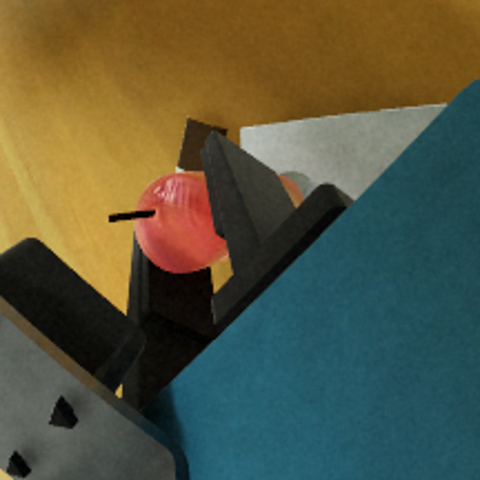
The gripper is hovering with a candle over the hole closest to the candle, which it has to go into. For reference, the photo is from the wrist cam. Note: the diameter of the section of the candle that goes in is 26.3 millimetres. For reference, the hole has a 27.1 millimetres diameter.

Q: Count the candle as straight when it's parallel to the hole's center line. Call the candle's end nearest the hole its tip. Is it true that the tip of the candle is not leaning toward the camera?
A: Yes
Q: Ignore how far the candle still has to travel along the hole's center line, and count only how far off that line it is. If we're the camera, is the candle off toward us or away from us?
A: away from us
